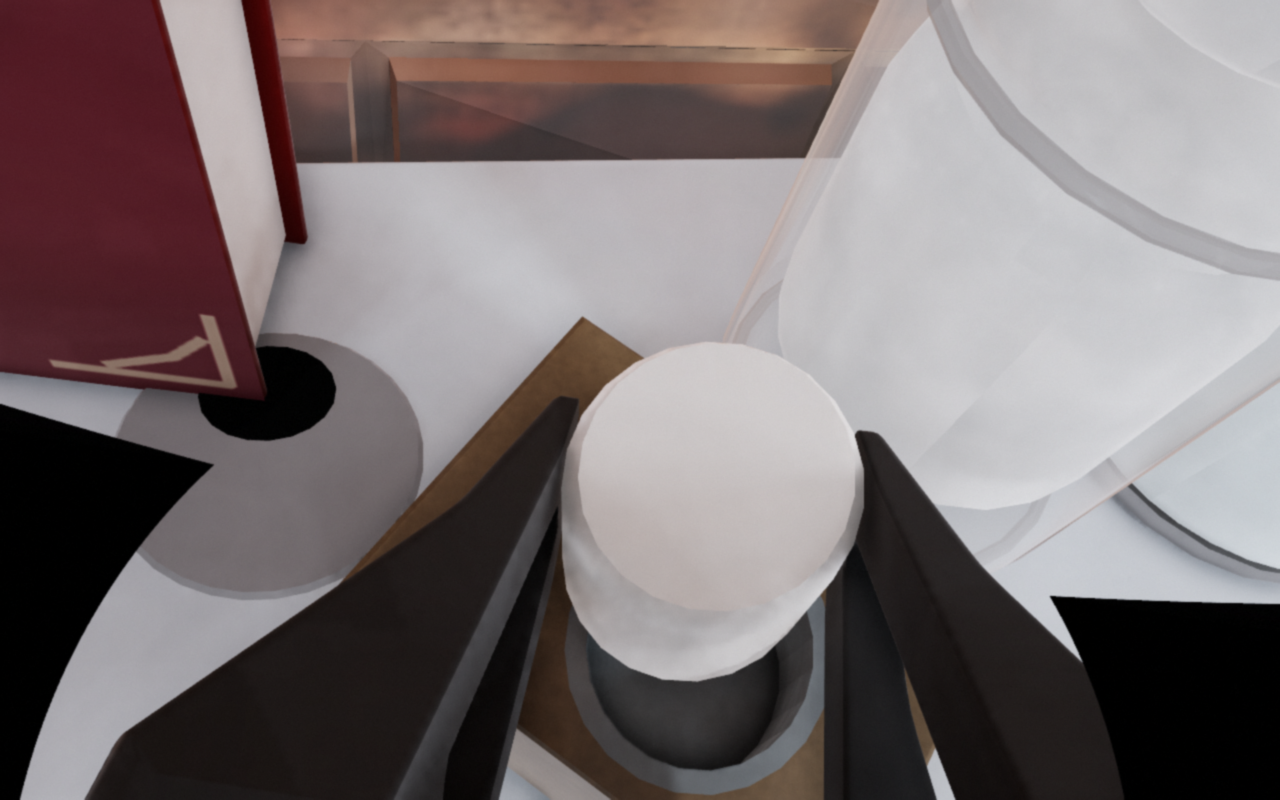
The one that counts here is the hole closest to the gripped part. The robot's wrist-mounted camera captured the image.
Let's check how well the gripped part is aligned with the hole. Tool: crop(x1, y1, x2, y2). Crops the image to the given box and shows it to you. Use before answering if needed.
crop(430, 300, 930, 800)
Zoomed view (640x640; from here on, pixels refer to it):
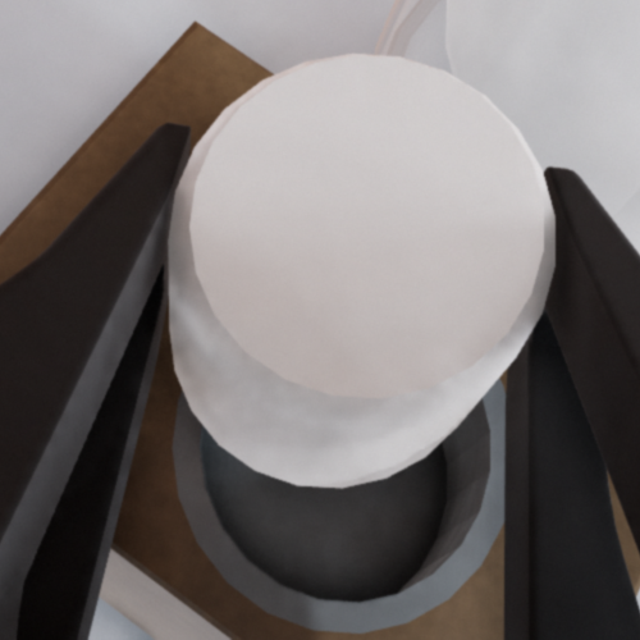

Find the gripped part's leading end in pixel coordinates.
[333, 316]

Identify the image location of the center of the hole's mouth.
[348, 438]

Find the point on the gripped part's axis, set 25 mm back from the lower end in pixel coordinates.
[361, 236]

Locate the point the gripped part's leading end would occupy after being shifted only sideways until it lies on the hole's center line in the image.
[394, 388]

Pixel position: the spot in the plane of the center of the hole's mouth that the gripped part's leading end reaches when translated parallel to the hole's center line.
[294, 373]

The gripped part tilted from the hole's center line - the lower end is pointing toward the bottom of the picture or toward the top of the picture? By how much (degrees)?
up, 3°

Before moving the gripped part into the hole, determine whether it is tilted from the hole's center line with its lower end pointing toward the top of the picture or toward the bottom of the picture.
up

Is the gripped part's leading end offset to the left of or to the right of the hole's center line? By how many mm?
left, 6.7 mm

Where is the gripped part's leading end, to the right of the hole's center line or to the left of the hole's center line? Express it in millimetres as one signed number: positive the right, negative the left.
-6.7

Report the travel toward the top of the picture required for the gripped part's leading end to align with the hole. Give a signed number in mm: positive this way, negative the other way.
-7.8

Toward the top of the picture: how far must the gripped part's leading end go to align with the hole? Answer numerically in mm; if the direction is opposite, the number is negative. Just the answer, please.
-7.8
